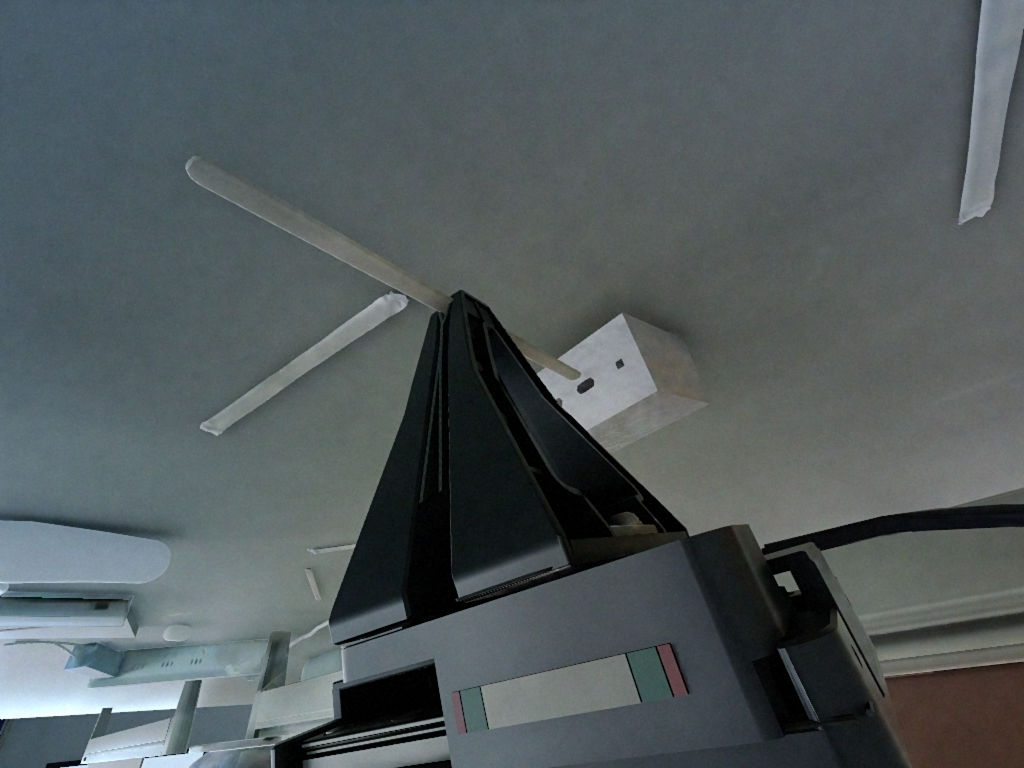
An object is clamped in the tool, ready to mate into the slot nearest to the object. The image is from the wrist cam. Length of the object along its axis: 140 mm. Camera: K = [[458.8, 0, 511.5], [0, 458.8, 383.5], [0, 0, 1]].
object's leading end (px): (577, 377)
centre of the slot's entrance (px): (585, 385)
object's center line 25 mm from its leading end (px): (546, 360)
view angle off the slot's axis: 36°
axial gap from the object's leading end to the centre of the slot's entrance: 3.8 mm
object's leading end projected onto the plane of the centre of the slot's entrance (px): (583, 378)
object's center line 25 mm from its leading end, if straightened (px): (536, 368)
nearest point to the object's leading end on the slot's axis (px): (579, 384)
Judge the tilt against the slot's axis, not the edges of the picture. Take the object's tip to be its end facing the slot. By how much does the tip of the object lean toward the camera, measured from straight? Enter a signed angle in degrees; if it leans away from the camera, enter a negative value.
-8°
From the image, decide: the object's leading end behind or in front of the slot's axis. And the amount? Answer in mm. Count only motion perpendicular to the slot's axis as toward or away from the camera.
1.9 mm behind
